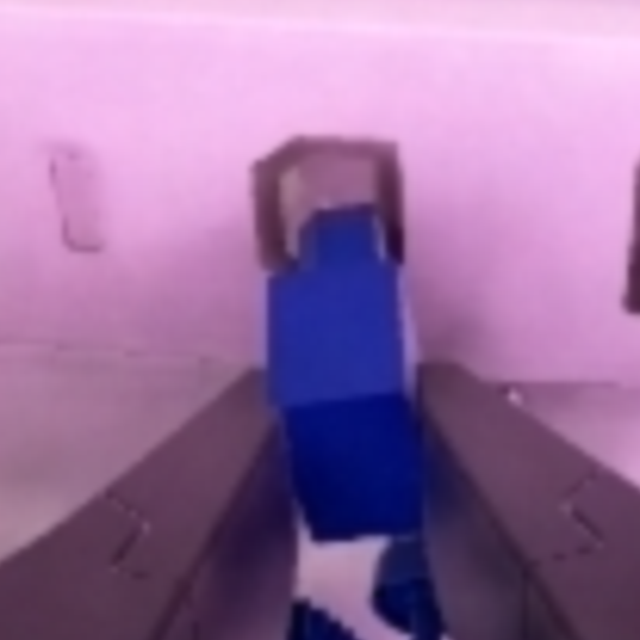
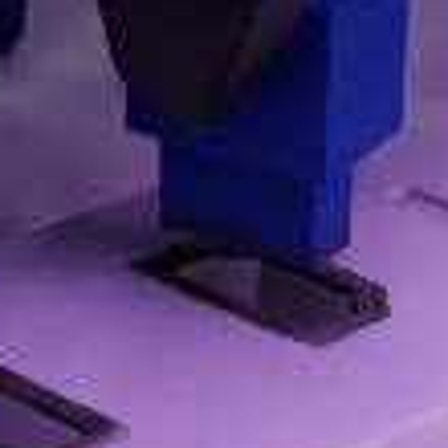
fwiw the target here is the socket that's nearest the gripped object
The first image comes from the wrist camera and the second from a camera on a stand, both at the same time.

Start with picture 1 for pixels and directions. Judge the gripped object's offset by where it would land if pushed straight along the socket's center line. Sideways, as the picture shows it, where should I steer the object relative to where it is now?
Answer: Further left

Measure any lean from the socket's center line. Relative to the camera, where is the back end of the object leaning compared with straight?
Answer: Toward the camera

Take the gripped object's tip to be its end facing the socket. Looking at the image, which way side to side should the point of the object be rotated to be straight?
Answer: Right

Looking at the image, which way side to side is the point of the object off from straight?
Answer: Left
